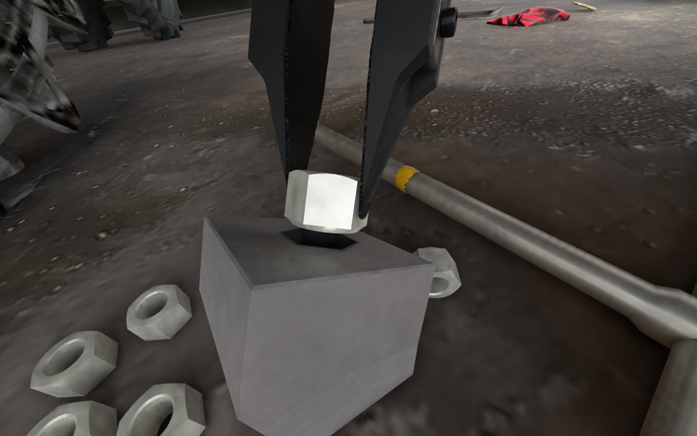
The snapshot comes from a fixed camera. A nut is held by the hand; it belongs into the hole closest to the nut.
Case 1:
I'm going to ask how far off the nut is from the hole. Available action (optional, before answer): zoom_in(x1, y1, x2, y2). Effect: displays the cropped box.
zoom_in(220, 150, 400, 330)
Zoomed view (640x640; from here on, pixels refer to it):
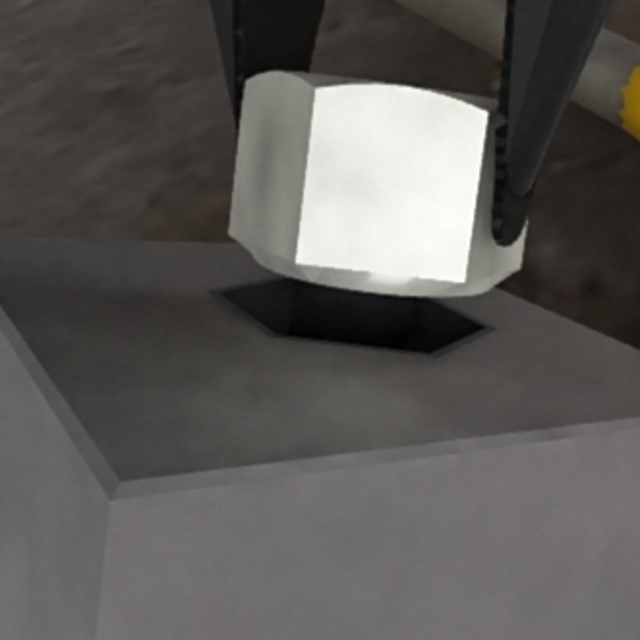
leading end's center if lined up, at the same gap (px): x=364, y=248
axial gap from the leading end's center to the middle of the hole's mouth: 5.5 mm
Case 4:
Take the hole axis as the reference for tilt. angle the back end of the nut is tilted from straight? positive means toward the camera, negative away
-3°
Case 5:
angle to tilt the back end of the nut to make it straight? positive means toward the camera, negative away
+3°
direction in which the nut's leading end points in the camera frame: [-0.13, 0.98, 0.12]
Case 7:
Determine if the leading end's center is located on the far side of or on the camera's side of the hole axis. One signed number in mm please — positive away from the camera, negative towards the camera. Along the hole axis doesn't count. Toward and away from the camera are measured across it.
-8.3
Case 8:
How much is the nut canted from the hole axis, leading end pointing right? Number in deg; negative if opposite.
1
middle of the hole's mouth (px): x=355, y=310
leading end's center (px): x=374, y=270
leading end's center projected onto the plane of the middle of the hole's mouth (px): x=364, y=339
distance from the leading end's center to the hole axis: 8.4 mm
